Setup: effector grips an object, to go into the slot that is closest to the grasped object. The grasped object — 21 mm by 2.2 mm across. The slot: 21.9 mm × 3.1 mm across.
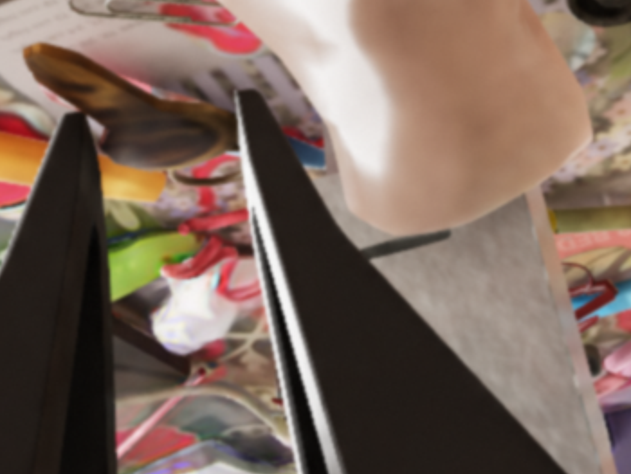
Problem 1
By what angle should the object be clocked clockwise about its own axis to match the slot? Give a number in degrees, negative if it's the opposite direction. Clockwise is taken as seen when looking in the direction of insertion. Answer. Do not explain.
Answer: 1.2
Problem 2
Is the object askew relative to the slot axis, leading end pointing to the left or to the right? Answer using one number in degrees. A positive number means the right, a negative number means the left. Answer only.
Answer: 0.7
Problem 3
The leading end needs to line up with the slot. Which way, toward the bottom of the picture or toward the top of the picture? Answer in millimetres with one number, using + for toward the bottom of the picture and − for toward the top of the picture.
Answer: -2.4
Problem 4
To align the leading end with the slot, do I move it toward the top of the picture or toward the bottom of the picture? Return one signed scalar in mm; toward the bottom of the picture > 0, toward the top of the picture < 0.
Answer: -2.4
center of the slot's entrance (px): (404, 243)
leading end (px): (237, 178)
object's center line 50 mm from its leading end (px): (58, 67)
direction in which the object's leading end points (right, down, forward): [0.37, 0.39, 0.85]
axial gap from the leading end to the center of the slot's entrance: 66.3 mm
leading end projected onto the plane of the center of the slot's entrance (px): (361, 257)
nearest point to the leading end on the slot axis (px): (292, 157)
